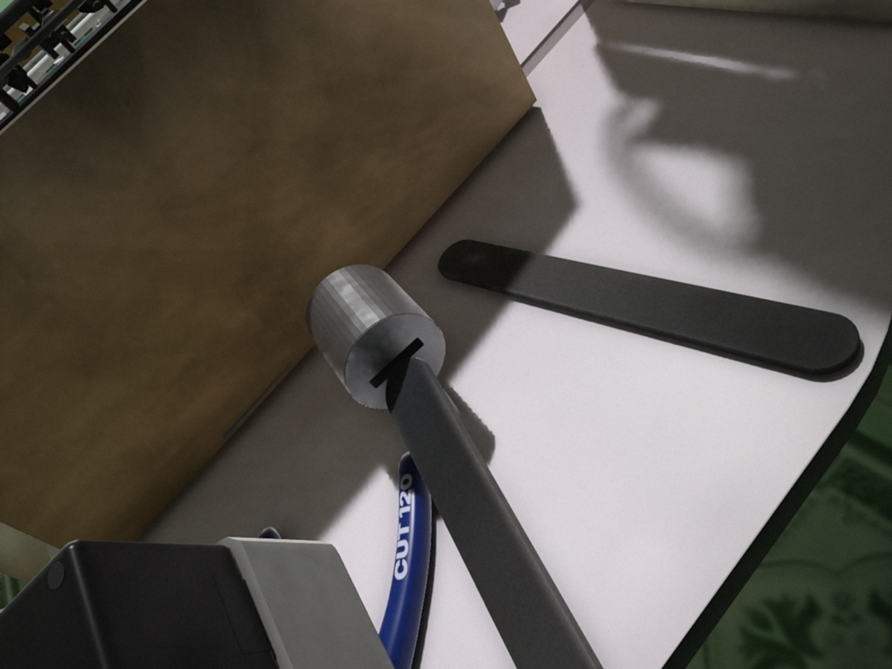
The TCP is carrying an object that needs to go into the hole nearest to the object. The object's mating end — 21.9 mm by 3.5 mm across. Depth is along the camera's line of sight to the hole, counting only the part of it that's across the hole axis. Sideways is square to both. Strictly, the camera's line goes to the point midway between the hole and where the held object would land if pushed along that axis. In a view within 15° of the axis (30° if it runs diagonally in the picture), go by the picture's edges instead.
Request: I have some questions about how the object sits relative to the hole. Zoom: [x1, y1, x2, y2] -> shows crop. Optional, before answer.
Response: [250, 280, 510, 540]
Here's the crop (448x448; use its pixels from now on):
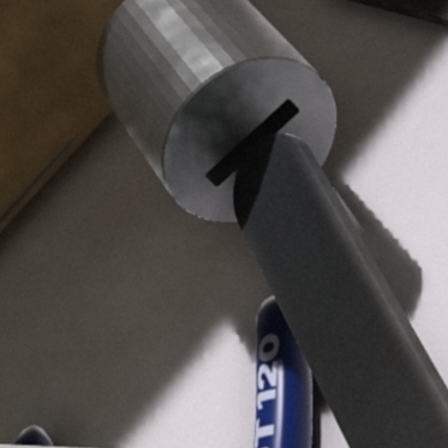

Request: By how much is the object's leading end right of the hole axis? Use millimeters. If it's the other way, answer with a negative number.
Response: -0.6

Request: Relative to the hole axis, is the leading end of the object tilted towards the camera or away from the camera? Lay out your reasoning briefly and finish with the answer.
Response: If it were straight, the object would be seen about 41° from end-on
It's seen about 51° from end-on
Its back end leans 51 - 41 = 10° away from the camera, so its leading end points towards the camera
=> Towards

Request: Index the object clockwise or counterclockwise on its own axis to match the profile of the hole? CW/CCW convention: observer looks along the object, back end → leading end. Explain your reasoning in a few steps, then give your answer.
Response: Across its leading end, its midline runs from (239, 168) to (269, 130)
Matched to the hole, that would run from (232, 165) to (276, 134)
So it's rolled about 23° counterclockwise
=> Clockwise

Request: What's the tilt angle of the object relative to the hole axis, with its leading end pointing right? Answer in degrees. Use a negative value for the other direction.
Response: 9

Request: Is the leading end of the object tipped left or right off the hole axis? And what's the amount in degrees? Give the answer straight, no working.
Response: 9 degrees right

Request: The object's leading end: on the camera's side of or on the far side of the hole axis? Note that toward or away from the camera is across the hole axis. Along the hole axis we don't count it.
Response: Far side

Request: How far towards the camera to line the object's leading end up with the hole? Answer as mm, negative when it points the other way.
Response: 0.6
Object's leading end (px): (254, 149)
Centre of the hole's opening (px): (252, 142)
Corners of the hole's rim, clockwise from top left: (203, 175), (288, 97), (300, 110), (216, 187)
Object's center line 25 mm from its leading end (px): (302, 240)
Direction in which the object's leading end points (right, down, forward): [-0.41, -0.66, 0.63]
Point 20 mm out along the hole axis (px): (295, 195)
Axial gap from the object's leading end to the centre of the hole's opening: 1.3 mm
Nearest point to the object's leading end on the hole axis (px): (255, 146)
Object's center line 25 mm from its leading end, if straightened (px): (308, 217)
